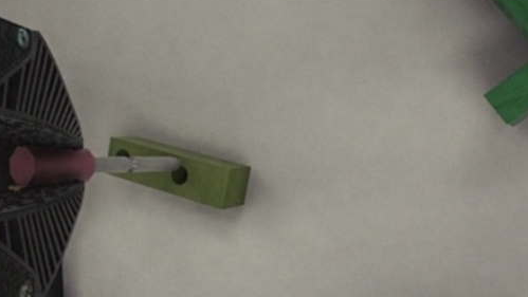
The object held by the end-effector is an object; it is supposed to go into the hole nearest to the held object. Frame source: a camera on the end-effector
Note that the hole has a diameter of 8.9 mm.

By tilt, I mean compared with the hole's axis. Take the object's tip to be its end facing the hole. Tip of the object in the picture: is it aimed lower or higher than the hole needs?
lower

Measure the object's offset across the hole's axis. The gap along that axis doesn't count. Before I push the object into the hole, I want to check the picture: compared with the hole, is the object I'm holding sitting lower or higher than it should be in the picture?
higher

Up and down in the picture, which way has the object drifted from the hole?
Up

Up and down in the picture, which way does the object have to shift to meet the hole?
Down

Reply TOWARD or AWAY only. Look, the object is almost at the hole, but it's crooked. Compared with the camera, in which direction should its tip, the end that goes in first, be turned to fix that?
AWAY

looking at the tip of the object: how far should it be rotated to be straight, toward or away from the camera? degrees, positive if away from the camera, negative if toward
+3°
